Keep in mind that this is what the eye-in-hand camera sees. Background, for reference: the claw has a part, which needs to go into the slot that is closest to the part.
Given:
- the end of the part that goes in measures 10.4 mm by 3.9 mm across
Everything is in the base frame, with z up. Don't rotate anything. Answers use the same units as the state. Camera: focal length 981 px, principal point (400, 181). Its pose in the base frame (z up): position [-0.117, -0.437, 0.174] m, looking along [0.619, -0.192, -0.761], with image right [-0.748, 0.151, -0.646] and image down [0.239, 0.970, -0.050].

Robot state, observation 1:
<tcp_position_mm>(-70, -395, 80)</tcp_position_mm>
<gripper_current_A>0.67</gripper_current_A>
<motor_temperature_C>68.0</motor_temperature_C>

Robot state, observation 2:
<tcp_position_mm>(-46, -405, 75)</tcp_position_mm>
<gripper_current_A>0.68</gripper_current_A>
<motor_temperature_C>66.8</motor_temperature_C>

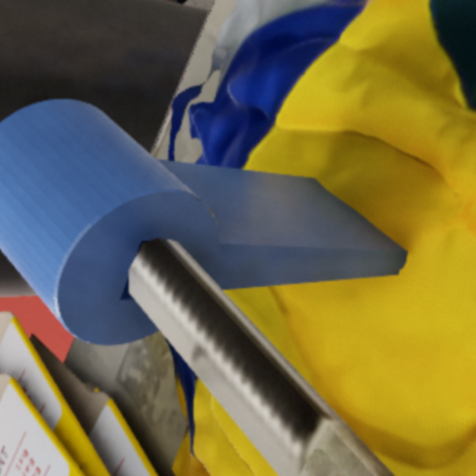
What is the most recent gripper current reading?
0.68 A
